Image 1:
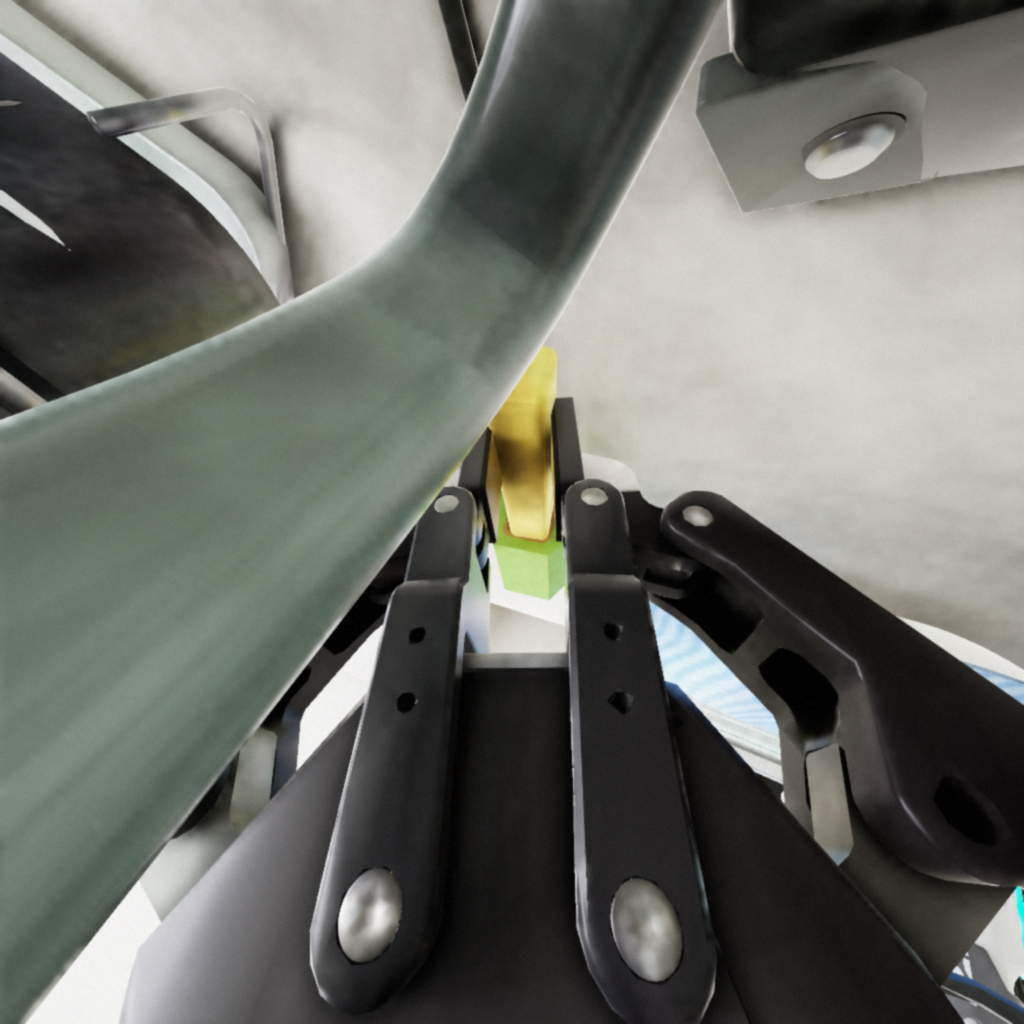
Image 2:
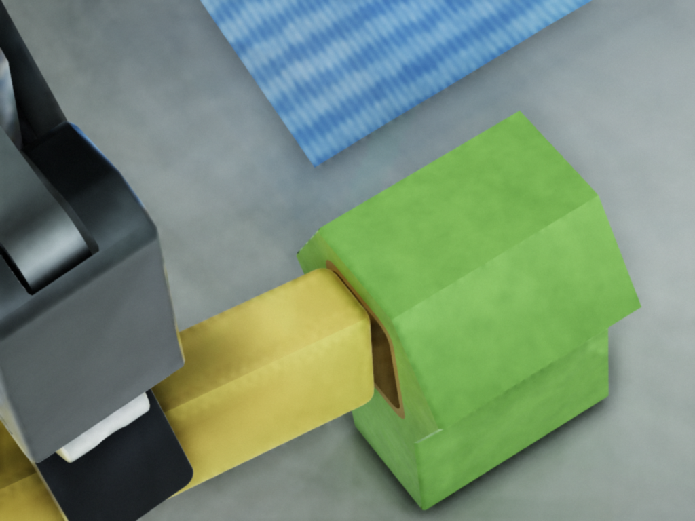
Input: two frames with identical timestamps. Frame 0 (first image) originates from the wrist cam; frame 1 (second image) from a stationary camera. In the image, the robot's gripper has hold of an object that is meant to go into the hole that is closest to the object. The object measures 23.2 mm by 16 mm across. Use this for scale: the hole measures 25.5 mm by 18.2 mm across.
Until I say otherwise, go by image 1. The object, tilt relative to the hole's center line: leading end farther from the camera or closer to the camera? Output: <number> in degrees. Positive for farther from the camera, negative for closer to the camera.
7
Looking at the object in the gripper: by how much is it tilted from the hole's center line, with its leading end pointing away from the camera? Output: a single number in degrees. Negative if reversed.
7
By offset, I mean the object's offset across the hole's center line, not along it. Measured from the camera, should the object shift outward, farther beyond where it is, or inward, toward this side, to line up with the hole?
Outward
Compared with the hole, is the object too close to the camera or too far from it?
Too close
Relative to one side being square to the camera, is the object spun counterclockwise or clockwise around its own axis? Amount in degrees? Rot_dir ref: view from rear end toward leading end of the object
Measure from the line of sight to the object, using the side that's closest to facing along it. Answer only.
clockwise, 14°
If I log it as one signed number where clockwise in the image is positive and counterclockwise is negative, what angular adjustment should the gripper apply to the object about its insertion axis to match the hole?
5°
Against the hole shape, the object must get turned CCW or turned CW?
CW
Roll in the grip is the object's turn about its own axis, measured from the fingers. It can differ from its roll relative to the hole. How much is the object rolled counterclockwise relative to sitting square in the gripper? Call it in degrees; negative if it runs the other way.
-11
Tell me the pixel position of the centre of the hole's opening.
[532, 512]
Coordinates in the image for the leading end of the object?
[533, 516]
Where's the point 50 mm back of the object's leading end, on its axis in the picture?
[526, 435]
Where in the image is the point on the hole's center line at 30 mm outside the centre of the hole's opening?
[528, 462]
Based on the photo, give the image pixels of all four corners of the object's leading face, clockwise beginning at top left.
[520, 492], [554, 496], [546, 542], [510, 537]
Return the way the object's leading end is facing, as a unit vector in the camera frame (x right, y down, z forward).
[0.09, 0.51, 0.86]
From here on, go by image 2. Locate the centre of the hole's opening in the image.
[365, 340]
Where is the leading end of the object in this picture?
[355, 330]
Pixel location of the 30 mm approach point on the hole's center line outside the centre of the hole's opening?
[218, 428]
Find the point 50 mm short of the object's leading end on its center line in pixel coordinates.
[96, 452]
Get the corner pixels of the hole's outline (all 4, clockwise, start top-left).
[329, 263], [387, 334], [401, 415], [344, 345]
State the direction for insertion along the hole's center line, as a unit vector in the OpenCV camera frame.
[0.83, -0.49, 0.25]
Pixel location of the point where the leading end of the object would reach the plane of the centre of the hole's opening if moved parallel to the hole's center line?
[360, 326]
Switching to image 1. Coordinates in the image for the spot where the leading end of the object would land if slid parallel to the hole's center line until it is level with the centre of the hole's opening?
[533, 518]
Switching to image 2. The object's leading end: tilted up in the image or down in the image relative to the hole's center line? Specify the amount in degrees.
down, 6°
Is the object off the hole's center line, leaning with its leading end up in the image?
no
